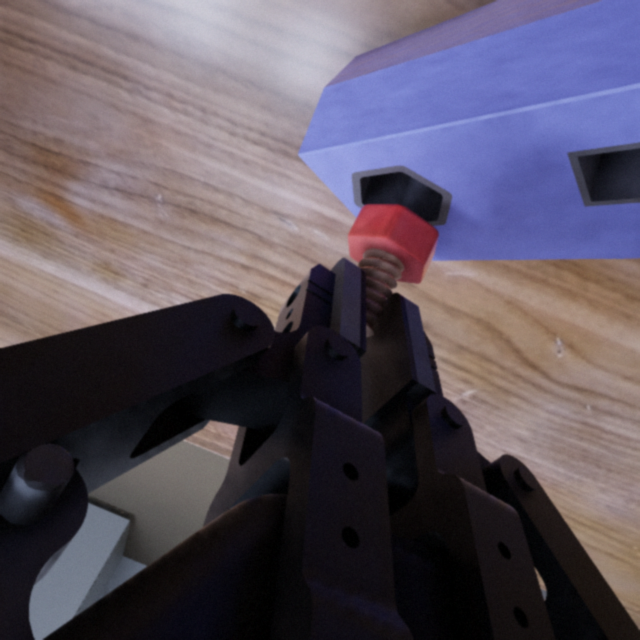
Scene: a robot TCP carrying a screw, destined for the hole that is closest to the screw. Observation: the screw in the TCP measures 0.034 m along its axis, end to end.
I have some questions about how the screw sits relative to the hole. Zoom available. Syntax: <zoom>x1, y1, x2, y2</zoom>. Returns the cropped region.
<zoom>320, 150, 510, 340</zoom>
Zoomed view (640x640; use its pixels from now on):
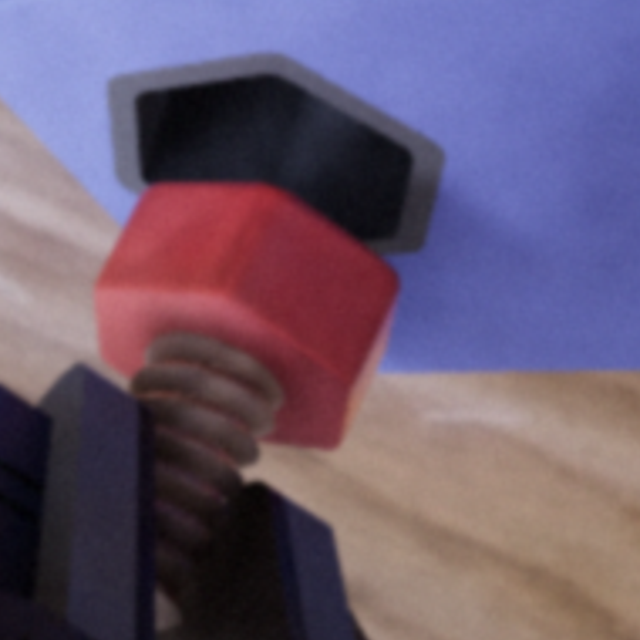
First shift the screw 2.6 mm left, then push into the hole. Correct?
No. Tilt the screw's rear end 8° right, pivoting on its leading end. Then make that move, and slide it straight in.
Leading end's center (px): [274, 254]
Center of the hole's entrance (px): [269, 168]
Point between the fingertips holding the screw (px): [126, 570]
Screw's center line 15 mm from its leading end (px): [202, 403]
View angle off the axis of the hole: 59°
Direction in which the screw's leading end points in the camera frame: [0.44, -0.86, 0.26]
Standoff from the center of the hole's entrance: 7.7 mm
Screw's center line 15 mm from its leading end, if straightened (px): [225, 413]
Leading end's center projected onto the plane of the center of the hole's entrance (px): [299, 177]
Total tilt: 8°
